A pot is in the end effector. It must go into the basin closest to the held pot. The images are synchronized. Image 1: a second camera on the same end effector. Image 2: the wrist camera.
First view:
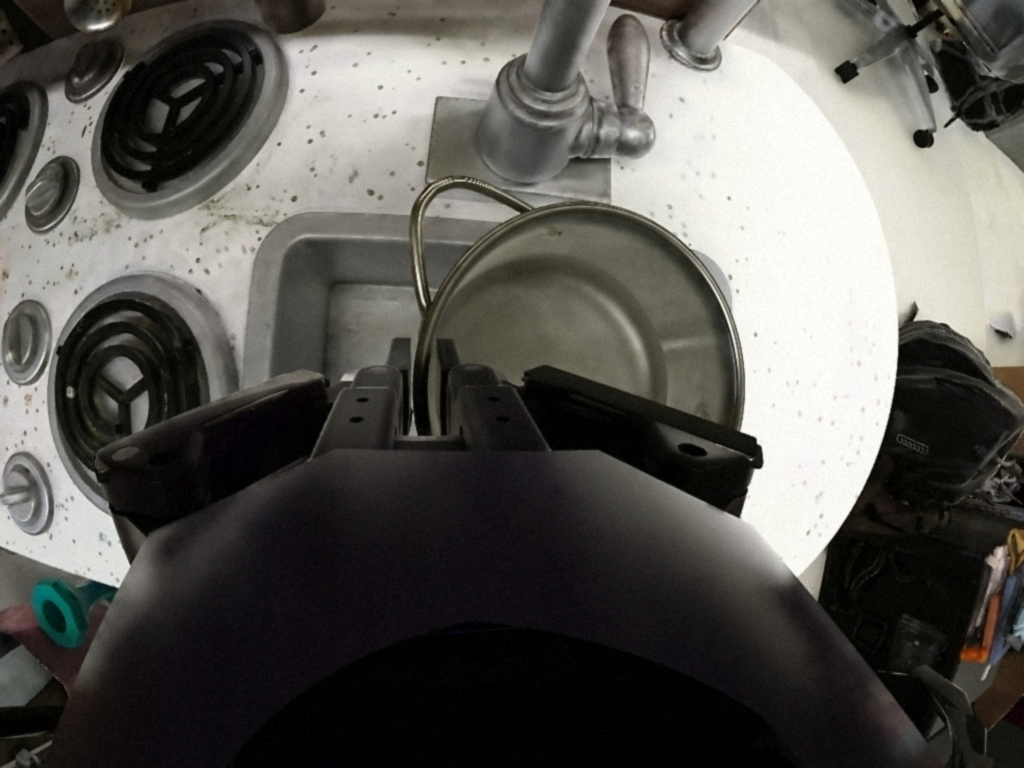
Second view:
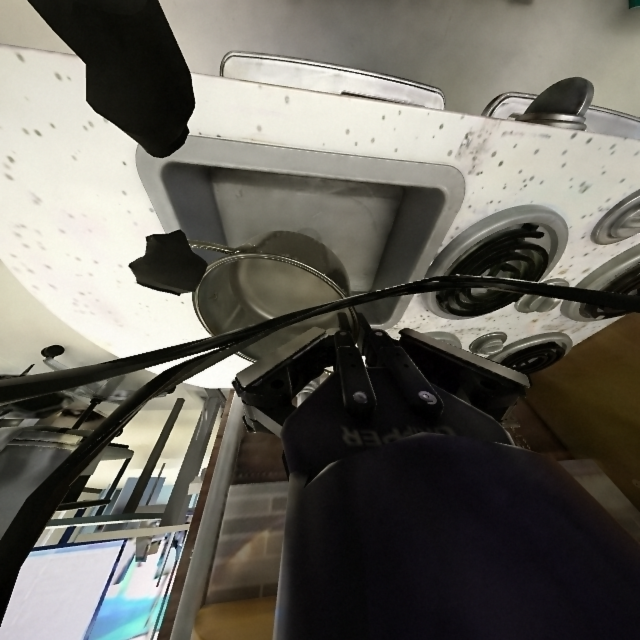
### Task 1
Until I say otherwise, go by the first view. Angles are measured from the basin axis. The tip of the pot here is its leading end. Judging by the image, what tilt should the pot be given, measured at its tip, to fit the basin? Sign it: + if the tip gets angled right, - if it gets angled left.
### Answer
10°
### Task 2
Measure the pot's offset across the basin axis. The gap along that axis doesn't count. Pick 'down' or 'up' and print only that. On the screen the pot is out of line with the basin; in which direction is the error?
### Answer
up
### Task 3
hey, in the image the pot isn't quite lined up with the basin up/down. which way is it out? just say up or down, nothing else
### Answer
up
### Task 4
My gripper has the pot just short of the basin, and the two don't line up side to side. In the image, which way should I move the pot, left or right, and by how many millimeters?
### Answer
Left, 18.0 mm
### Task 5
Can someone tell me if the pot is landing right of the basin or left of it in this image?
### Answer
It's landing right of it.
